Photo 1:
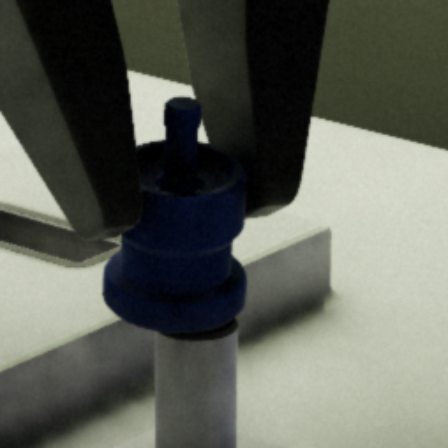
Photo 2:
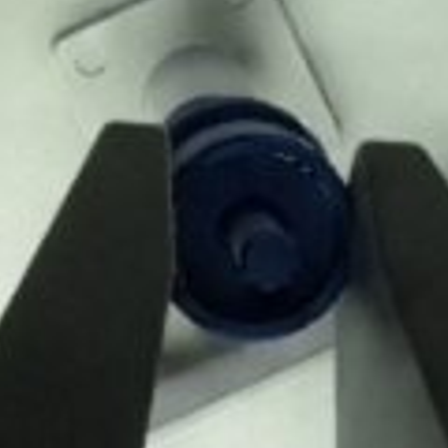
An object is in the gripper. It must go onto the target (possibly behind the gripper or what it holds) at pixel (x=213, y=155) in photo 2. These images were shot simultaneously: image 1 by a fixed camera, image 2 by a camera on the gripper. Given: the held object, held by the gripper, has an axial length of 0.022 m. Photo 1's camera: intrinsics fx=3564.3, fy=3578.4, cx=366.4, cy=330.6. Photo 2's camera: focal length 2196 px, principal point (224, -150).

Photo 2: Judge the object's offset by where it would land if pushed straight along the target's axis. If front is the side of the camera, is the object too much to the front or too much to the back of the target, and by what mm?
Too much to the back, 2.9 mm.
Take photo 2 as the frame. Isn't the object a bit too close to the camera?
No
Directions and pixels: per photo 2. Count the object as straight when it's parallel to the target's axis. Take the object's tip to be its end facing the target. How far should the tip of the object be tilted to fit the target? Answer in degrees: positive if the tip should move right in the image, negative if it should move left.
+3°
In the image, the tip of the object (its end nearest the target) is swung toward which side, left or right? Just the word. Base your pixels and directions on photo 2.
left
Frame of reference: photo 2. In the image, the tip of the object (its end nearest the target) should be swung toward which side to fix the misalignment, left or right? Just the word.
right
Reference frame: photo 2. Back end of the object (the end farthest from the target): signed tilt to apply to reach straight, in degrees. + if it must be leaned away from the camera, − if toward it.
8°
